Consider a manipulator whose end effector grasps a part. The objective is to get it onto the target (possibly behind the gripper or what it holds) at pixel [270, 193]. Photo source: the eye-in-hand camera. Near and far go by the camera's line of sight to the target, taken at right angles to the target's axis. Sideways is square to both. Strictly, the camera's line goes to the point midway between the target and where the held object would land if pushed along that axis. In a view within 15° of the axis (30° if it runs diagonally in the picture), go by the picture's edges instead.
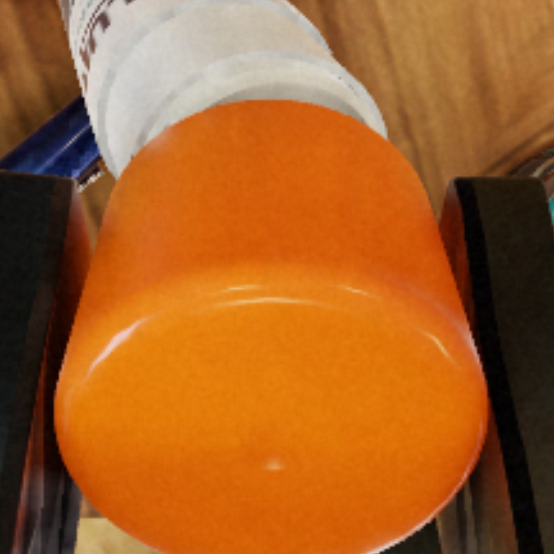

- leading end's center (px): [269, 246]
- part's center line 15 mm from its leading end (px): [276, 354]
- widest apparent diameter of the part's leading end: 330 px
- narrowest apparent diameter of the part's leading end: 274 px
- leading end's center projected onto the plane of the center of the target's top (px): [252, 217]
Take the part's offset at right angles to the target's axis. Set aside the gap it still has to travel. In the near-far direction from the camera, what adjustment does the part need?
Move it nearer the camera.
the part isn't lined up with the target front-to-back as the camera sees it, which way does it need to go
forward, toward the camera
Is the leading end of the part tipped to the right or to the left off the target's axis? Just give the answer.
right
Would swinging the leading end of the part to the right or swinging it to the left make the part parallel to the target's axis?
left
